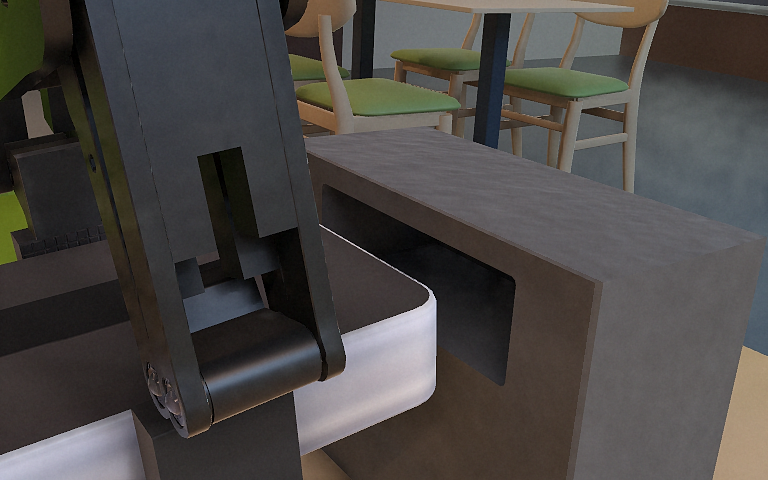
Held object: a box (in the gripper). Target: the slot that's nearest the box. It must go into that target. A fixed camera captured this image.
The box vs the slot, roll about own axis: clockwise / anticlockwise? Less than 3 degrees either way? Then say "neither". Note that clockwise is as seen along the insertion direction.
neither
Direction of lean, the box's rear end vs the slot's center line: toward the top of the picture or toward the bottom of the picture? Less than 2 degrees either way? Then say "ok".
Down
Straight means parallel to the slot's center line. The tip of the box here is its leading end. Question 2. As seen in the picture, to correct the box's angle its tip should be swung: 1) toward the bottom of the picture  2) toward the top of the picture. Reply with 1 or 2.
1
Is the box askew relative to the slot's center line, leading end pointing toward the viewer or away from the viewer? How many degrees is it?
2 degrees toward
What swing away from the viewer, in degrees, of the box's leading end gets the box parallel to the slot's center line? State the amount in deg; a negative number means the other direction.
2
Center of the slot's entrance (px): (401, 271)
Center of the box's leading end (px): (353, 282)
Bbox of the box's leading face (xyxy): [282, 200, 443, 386]
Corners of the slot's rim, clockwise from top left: (322, 182), (516, 278), (504, 389), (320, 266)
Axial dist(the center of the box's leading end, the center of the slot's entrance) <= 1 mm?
No
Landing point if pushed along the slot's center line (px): (401, 272)
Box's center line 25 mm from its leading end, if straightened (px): (229, 310)
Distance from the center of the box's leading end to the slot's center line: 0 mm
